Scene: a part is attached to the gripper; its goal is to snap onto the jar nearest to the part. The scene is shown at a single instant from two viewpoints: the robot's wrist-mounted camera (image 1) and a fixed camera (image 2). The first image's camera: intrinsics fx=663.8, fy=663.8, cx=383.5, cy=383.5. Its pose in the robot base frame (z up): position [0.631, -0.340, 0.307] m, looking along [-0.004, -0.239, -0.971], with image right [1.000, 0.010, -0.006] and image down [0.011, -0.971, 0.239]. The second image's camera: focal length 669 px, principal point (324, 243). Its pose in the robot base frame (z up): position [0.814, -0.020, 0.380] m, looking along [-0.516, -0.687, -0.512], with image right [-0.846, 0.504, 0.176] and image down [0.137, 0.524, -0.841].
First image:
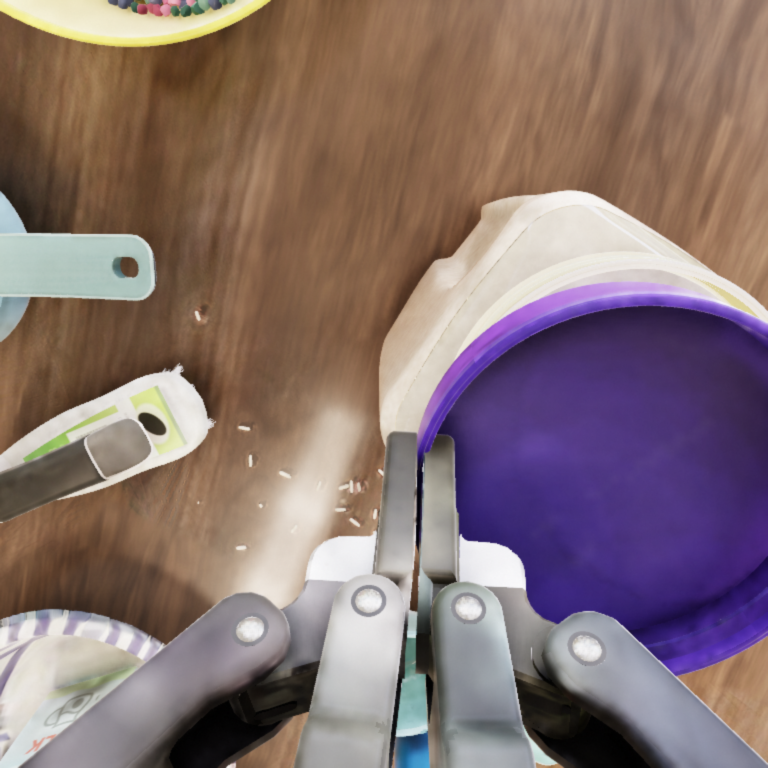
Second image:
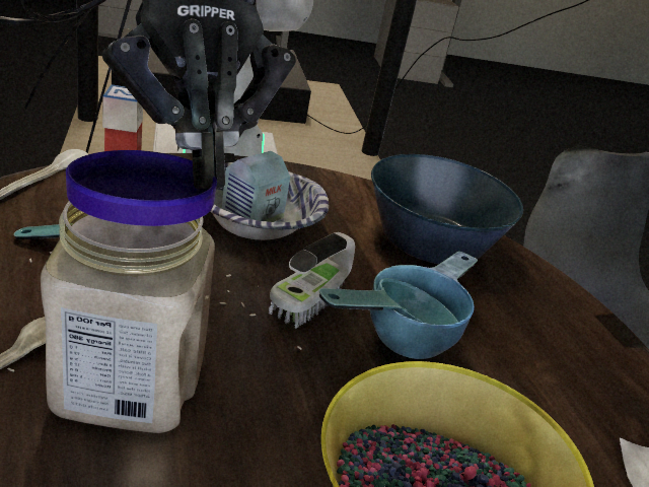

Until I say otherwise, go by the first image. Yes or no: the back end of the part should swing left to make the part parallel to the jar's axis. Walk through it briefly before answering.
Leading end at (608, 473)
10 mm back along its center line: (620, 494)
If it were straight, that would be at (622, 490)
The difference has a component of 1.8 px left
At about 4.52 px/mm, that's 1.8 / 4.52 = 0.4 mm
Its back end leans asin(0.4 / 10) = 2° that way, so its leading end points right
So: No

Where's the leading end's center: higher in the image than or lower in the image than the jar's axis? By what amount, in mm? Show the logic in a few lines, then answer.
Leading end at (608, 473), jar at (627, 441)
Gap along the axis ≈ 7.4 mm
Pushed straight on, it lands at (598, 462)
Its miss has a component of 21.4 px down in the image
Scale that way ≈ 3.86 px/mm
Offset = 21.4 / 3.86 = 5.5 mm
So: Lower, 5.5 mm

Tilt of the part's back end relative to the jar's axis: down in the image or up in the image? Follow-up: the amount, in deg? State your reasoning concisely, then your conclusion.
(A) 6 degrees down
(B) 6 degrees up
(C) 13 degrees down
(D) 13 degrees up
Leading end at (608, 473)
10 mm back along its center line: (620, 494)
If it were straight, that would be at (622, 490)
The difference has a component of 4.6 px down in the image
At about 4.22 px/mm, that's 4.6 / 4.22 = 1.1 mm
Its back end leans asin(1.1 / 10) = 6° that way, so its leading end points up in the image
So: A

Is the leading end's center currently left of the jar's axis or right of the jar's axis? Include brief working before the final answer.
Leading end at (608, 473), jar at (627, 441)
Gap along the axis ≈ 7.4 mm
Pushed straight on, it lands at (598, 462)
Its miss has a component of 27.2 px left
Scale that way ≈ 4.07 px/mm
Offset = 27.2 / 4.07 = 6.7 mm
So: Left
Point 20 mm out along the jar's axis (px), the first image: (660, 471)
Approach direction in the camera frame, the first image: [0.01, -0.24, 0.97]
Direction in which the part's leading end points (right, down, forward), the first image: [0.05, -0.34, 0.94]
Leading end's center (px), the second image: (142, 197)
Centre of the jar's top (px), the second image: (134, 212)
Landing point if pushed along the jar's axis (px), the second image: (142, 207)

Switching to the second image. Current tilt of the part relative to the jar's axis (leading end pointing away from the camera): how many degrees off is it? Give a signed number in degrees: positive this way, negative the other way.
-7

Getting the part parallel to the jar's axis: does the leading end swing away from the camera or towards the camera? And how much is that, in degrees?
Away, 7 degrees
